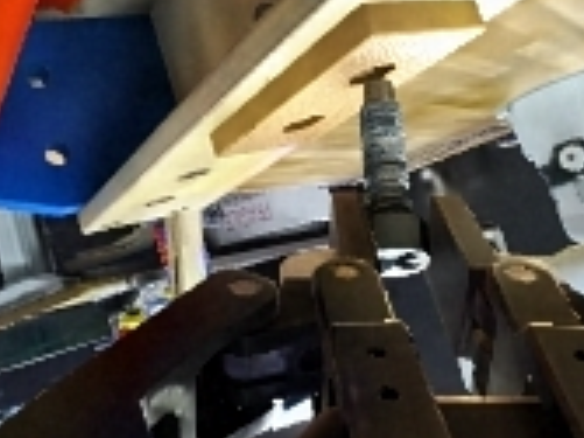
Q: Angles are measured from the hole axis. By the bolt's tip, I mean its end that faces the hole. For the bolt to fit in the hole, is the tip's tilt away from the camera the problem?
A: Yes
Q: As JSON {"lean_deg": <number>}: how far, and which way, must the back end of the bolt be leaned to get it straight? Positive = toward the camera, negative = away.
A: {"lean_deg": -20}
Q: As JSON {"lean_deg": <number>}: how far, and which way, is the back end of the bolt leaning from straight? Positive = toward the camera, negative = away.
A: {"lean_deg": 20}
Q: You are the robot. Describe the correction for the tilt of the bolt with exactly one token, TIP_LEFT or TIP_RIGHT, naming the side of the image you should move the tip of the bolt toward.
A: TIP_LEFT
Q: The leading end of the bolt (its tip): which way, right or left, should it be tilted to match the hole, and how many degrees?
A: Left, 11°
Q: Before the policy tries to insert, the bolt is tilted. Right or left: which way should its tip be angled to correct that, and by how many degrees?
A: Left, 11 degrees
